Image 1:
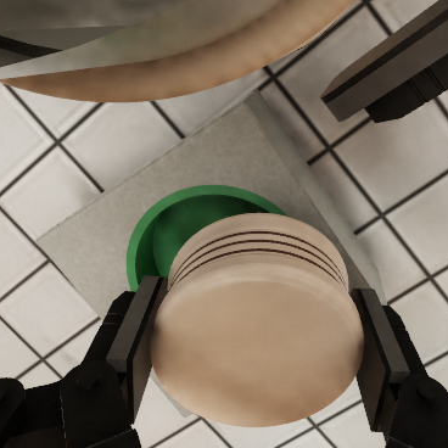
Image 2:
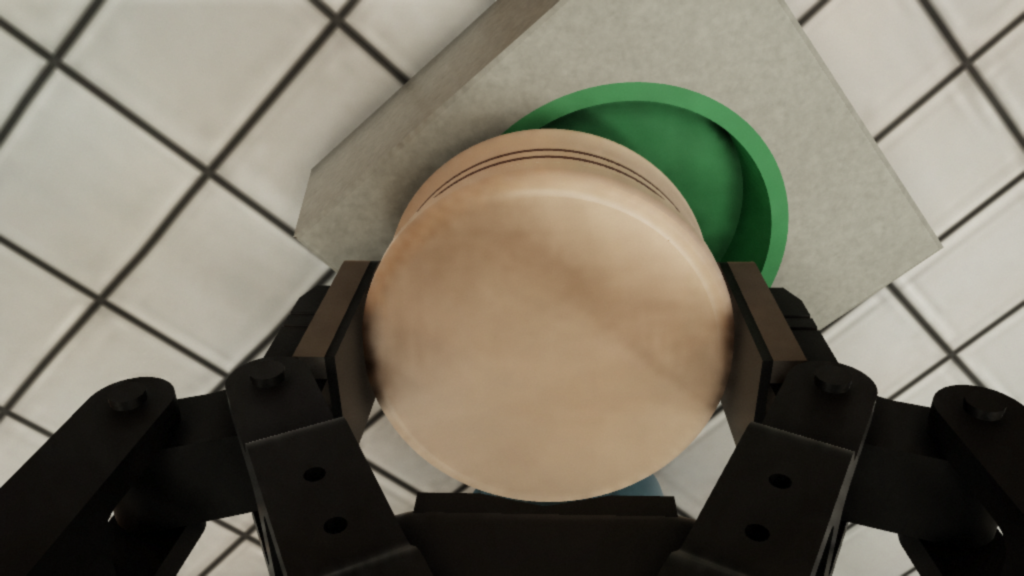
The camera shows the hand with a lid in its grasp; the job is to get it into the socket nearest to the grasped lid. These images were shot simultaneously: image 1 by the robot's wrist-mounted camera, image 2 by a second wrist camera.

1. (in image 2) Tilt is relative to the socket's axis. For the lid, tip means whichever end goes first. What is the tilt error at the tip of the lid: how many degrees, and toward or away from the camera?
9.2° away from the camera
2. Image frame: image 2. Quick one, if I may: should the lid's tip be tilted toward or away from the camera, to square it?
Toward
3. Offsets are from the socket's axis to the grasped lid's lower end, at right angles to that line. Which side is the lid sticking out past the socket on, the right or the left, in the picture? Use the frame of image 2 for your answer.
left
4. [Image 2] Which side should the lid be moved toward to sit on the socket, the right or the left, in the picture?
right
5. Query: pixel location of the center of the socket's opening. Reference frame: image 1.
[219, 275]
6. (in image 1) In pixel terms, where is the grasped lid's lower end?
[258, 289]
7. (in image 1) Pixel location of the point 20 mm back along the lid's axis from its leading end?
[258, 332]
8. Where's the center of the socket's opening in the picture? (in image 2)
[618, 252]
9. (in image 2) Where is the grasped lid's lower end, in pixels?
[547, 284]
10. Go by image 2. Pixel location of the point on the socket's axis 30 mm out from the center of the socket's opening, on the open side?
[651, 331]
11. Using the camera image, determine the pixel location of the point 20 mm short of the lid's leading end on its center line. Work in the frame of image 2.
[546, 329]
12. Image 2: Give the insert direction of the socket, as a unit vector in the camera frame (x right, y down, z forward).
[-0.10, -0.52, 0.85]
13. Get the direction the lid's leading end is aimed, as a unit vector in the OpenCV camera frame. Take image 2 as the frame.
[0.04, -0.41, 0.91]
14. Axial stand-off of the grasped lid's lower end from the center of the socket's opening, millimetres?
8.3 mm
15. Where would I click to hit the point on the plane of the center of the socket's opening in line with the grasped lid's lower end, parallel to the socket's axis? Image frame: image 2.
[541, 264]
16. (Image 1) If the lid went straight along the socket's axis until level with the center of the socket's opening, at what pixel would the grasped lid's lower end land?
[261, 277]
